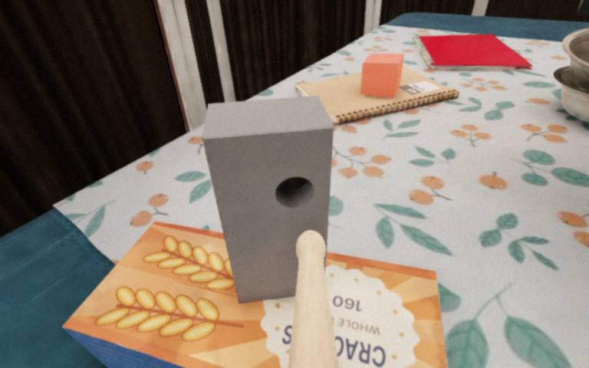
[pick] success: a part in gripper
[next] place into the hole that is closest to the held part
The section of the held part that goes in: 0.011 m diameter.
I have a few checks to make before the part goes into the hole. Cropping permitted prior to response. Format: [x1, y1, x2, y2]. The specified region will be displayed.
[170, 130, 390, 350]
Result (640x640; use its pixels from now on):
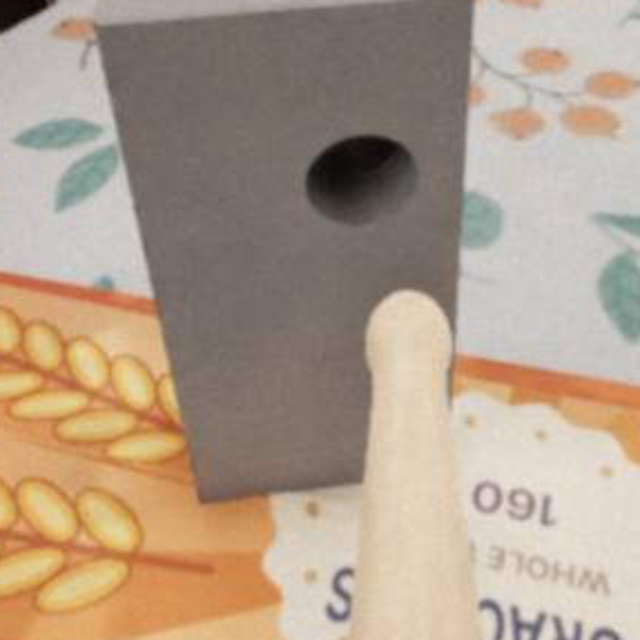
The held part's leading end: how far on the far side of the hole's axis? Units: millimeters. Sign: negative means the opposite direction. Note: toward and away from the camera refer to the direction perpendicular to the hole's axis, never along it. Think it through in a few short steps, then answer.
Leading end at [407, 297], hole at [362, 181]
Gap along the axis ≈ 18.5 mm
Pushed straight in, it lands at [386, 208]
Its miss has a component of 31.1 px farther from the camera
Scale that way ≈ 5.2 px/mm
Offset = 31.1 / 5.2 = 6.0 mm
Answer: 6.0
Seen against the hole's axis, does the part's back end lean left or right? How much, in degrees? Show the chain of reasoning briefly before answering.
Leading end at [407, 297]
30 mm back along its center line: [412, 517]
If it were straight, that would be at [455, 496]
The difference has a component of 46.6 px left
At about 9.15 px/mm, that's 46.6 / 9.15 = 5.1 mm
Its back end leans asin(5.1 / 30) = 10° that way, so its leading end points right
Answer: 10 deg left
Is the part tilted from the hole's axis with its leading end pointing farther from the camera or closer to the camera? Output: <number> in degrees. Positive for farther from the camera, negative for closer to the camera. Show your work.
If it were straight, the part would be seen about 47° from end-on
It's seen about 53° from end-on
Its back end leans 53 - 47 = 6° farther from the camera, so its leading end points closer to the camera
Answer: -6
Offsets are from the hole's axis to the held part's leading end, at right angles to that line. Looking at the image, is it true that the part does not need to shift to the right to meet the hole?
Yes
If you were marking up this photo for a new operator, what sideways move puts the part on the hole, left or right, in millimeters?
Left, 2.6 mm
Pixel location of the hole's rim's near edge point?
[351, 137]
